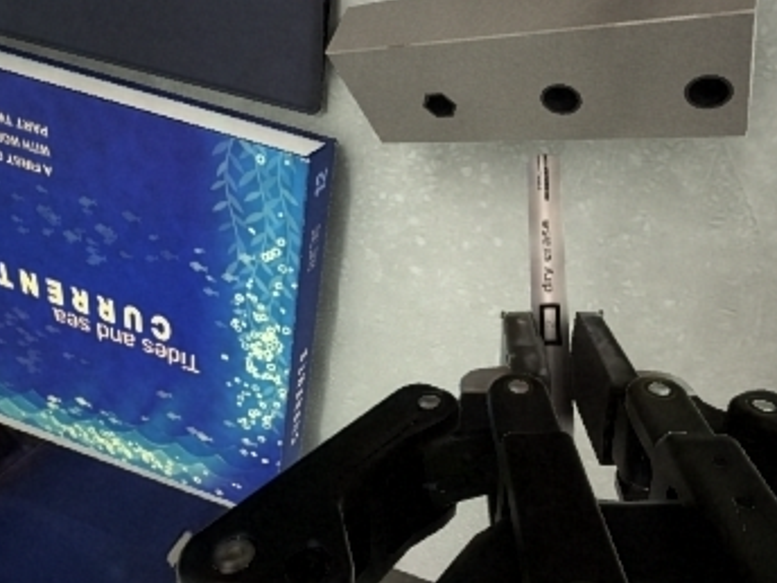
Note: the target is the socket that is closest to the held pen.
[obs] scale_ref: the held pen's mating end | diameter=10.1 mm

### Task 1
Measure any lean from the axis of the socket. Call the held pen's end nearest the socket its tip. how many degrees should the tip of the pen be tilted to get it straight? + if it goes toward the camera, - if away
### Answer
-4.8°
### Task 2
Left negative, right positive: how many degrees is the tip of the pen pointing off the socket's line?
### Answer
-15.1°
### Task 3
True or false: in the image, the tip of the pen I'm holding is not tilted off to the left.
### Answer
False
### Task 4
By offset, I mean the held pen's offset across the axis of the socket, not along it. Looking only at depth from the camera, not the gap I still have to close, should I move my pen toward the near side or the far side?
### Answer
Toward the near side.
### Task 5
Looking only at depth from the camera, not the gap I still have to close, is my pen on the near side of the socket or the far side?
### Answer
It's on the far side.
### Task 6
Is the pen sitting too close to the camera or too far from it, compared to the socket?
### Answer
Too far
